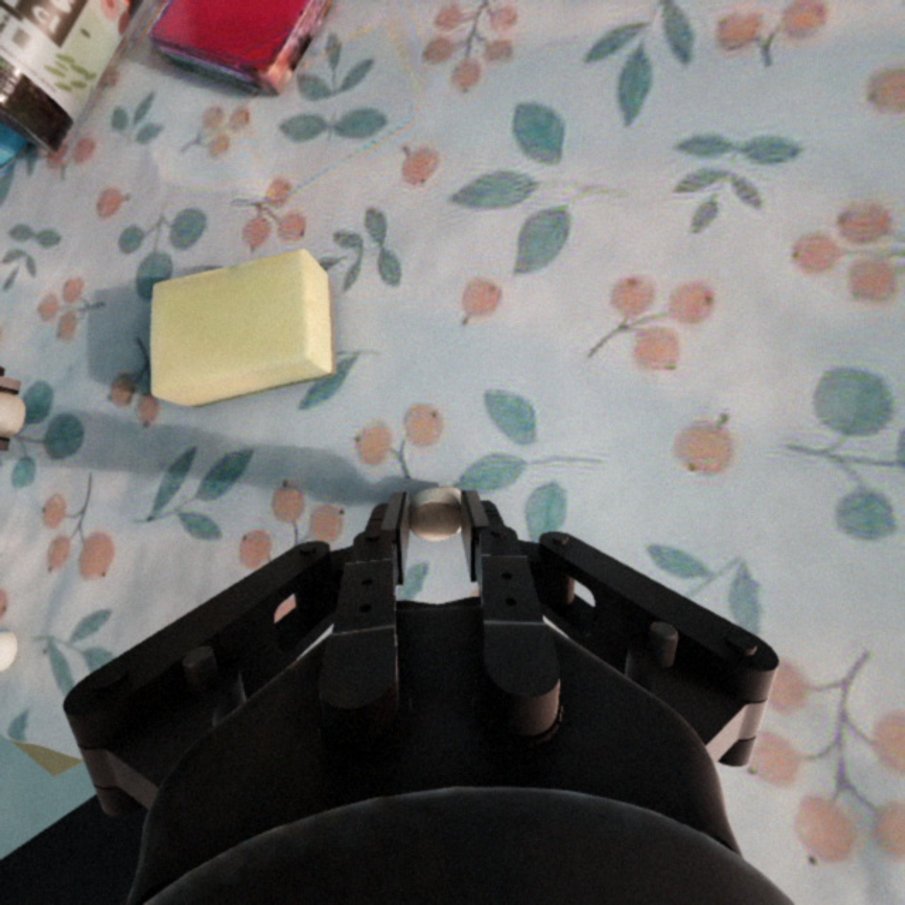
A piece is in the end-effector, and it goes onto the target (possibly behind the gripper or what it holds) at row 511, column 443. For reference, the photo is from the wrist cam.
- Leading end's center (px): (434, 507)
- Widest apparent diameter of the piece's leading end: 52 px
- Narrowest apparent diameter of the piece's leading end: 40 px
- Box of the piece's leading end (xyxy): [408, 486, 460, 527]
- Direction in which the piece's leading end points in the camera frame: [-0.06, -0.52, 0.85]

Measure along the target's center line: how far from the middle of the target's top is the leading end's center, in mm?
Unclear from nearly end-on: probably 0 to 19 mm. A look from the side would settle it.
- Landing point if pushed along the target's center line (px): (439, 507)

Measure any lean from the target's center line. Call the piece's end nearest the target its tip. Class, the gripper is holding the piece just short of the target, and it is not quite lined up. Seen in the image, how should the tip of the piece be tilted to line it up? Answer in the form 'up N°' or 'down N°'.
down 38.9°

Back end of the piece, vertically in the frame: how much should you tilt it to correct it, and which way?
38.9°, up

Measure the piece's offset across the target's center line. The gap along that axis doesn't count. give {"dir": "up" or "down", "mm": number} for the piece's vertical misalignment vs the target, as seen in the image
{"dir": "up", "mm": 1.8}

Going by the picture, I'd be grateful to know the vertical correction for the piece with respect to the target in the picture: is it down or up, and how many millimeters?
Down, 1.8 mm

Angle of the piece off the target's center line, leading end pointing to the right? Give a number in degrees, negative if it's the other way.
-11.9

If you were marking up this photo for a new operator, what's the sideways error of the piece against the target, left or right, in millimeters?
Left, 1.6 mm

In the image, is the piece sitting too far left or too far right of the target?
Left
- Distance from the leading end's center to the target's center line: 2.4 mm
